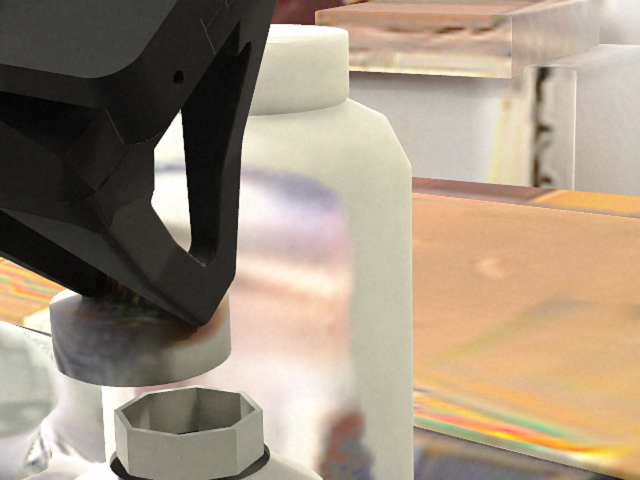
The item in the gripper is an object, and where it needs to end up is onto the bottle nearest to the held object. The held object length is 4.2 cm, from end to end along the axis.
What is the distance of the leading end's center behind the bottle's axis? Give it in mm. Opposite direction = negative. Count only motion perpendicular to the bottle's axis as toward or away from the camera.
-0.1
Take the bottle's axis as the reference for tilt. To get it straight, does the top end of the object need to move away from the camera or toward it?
Away
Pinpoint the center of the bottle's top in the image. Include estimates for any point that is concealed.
[187, 409]
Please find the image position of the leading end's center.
[143, 357]
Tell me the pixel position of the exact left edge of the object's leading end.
[53, 362]
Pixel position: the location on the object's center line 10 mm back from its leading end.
[140, 311]
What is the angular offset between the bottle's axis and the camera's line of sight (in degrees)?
70°
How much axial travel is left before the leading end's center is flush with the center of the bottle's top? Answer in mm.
12.3 mm
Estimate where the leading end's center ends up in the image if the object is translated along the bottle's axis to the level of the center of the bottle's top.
[146, 412]
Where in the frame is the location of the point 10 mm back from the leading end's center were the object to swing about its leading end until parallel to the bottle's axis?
[140, 311]
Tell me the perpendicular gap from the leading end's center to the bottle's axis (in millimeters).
8.9 mm
